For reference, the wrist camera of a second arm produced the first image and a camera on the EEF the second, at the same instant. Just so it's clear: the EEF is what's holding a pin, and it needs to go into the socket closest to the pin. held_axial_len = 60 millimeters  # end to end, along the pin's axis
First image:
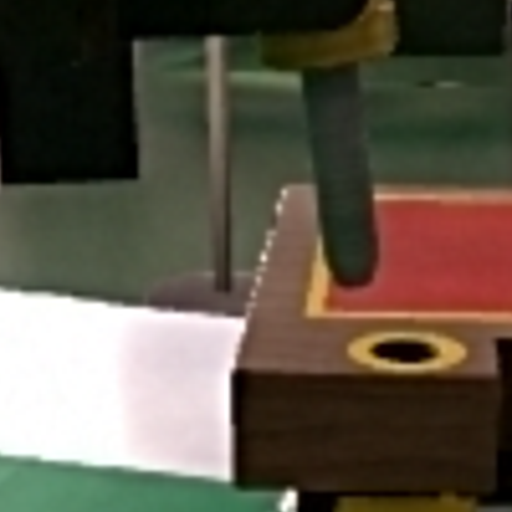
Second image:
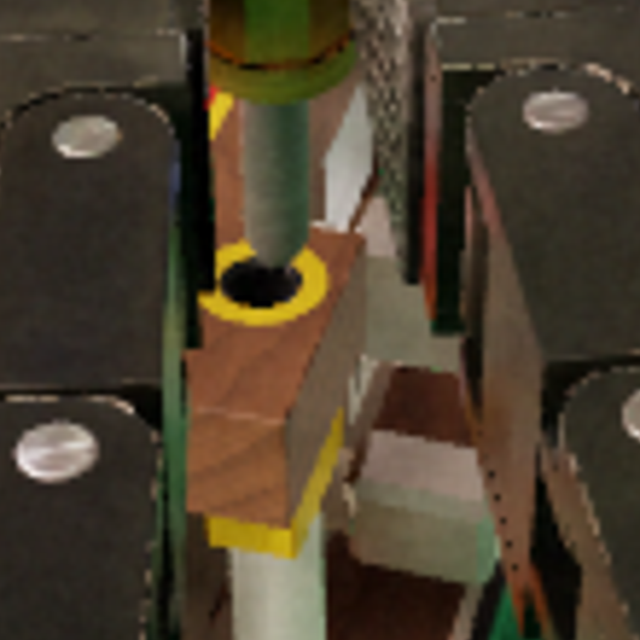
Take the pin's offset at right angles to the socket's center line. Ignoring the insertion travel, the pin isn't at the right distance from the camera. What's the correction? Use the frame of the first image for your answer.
Move it farther from the camera.

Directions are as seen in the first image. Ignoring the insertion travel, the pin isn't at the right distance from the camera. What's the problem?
It's too close to the camera.

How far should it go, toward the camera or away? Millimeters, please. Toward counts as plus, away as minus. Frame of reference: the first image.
-4 mm

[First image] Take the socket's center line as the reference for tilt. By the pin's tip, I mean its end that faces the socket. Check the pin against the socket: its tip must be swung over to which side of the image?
Left

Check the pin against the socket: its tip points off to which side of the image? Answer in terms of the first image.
Right

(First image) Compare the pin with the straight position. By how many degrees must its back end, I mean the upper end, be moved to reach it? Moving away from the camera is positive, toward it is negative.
+3°

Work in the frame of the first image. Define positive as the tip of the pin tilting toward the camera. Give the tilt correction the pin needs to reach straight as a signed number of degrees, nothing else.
3

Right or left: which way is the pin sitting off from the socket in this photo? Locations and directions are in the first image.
left

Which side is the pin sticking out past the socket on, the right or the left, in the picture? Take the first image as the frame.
left
